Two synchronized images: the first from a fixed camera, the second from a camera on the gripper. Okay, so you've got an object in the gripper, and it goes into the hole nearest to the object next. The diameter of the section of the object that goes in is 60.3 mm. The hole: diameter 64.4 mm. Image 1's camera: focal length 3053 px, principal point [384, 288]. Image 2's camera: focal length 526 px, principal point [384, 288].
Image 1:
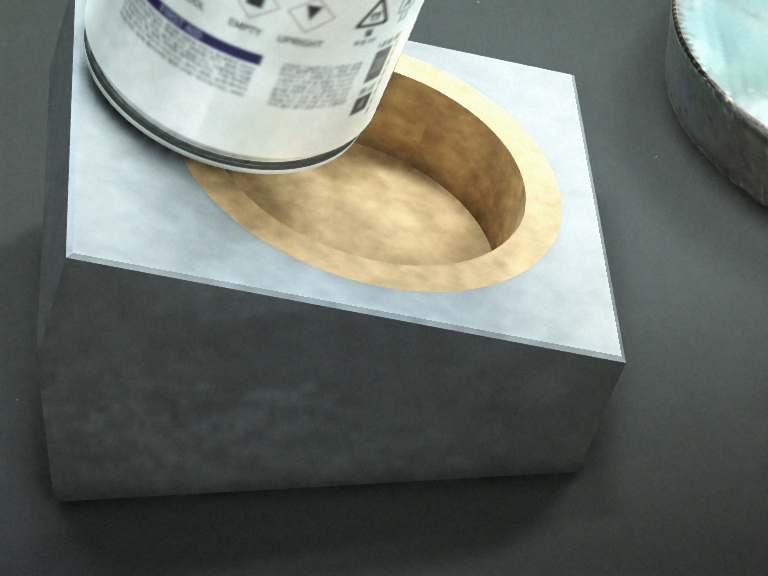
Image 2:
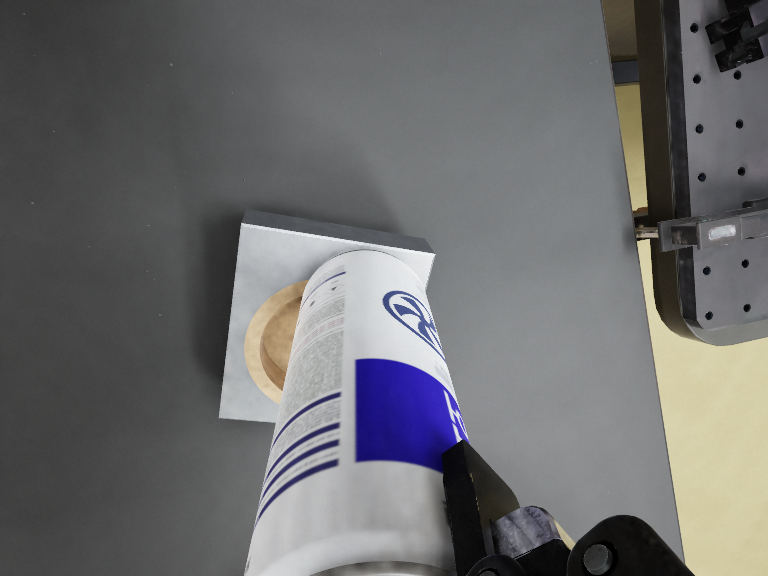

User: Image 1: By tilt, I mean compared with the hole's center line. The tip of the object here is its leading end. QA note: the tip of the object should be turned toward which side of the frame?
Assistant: Right
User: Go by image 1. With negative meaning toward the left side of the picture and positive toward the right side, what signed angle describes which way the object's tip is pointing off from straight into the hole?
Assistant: -3°
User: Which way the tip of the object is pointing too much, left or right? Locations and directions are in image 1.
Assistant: It points too much to the left.
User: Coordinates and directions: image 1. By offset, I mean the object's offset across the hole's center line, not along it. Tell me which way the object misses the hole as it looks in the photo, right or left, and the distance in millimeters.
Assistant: Left, 32.2 millimeters
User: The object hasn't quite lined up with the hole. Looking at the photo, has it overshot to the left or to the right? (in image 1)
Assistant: It has overshot to the left.
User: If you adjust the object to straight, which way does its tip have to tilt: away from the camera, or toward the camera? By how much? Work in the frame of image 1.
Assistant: Toward the camera, 4 degrees
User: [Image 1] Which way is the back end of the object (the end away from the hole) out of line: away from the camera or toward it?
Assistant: Toward it
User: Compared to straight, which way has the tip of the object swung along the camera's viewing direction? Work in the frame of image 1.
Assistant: Away from the camera
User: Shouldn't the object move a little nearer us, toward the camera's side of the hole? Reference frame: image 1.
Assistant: Yes
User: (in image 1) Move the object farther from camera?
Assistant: No
